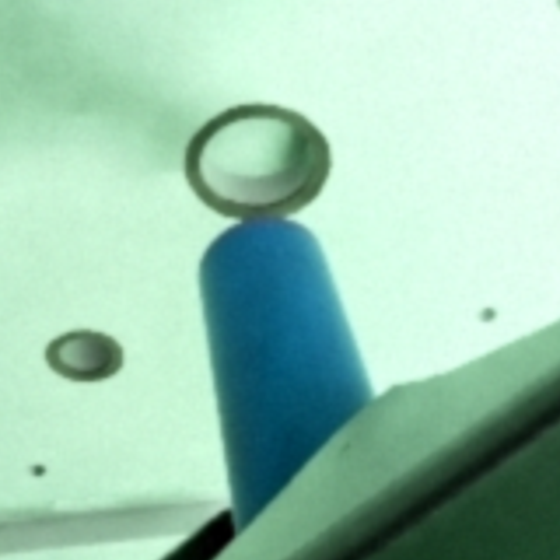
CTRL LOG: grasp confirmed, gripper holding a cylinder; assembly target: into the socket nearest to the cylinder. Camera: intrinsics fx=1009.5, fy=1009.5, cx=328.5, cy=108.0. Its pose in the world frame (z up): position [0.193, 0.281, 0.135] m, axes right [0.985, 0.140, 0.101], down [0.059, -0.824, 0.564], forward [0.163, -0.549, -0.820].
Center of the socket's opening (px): (257, 164)
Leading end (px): (262, 270)
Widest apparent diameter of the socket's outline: 116 px
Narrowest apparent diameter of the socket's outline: 91 px
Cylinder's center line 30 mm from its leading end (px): (306, 442)
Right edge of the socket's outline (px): (315, 160)
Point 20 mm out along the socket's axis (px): (264, 255)
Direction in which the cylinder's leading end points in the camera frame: [-0.20, -0.42, 0.89]
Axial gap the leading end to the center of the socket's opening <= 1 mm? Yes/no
No
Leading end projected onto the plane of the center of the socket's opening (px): (253, 137)
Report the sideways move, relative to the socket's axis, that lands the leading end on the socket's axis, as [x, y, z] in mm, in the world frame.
[1.2, -5.0, 0.0]
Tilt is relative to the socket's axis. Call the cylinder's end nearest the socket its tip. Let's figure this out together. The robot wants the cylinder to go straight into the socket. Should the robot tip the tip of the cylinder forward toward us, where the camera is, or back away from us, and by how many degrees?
Forward toward us, 9 degrees.
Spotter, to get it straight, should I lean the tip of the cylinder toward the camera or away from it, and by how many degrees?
Toward the camera, 9°
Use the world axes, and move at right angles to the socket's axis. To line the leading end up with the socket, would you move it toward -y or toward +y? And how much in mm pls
-y, 5.0 mm
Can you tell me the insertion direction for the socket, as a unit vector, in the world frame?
[0.00, 0.00, -1.00]
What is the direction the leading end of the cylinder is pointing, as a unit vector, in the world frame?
[-0.08, -0.17, -0.98]
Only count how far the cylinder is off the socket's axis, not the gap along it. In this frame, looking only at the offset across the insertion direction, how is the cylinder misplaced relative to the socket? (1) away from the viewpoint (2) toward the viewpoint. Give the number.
2
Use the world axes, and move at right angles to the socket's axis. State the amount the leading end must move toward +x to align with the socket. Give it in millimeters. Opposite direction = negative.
1.2
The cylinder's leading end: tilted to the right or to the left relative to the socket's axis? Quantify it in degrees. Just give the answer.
Left, 6°
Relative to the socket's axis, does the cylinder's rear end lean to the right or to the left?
Right
